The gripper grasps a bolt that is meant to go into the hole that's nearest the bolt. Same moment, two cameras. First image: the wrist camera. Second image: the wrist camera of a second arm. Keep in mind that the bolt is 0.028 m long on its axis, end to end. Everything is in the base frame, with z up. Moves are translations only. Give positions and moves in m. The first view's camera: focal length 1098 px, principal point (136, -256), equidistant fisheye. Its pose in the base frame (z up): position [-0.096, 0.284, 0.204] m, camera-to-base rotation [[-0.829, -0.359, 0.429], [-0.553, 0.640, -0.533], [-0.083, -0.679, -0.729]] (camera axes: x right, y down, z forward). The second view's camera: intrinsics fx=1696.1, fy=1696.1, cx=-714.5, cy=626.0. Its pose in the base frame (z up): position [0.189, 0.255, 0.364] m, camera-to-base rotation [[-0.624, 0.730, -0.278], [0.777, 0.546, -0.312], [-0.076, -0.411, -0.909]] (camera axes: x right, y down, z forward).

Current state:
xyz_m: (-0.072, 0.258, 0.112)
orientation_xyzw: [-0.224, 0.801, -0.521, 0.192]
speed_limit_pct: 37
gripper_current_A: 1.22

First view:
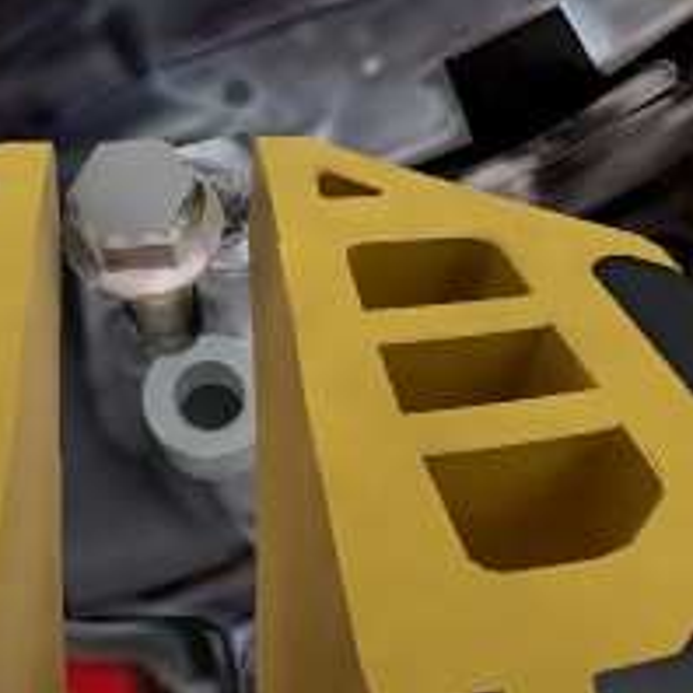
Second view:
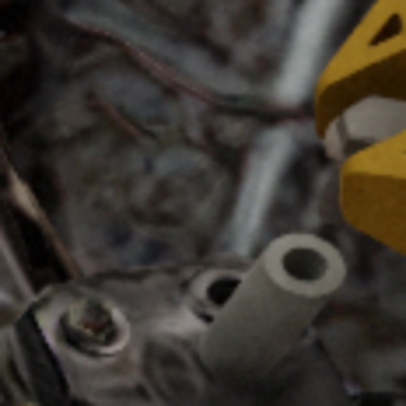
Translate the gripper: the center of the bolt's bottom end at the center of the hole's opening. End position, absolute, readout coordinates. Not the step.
(-0.077, 0.259, 0.092)
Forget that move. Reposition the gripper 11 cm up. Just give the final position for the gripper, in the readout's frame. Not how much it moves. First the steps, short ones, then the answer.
Now at (-0.072, 0.258, 0.112)
Move by (0.000, 0.000, 0.110)
x: -0.072 + 0.000 = -0.072
y: 0.258 + 0.000 = 0.258
z: 0.112 + 0.110 = 0.222
So: (-0.072, 0.258, 0.222)
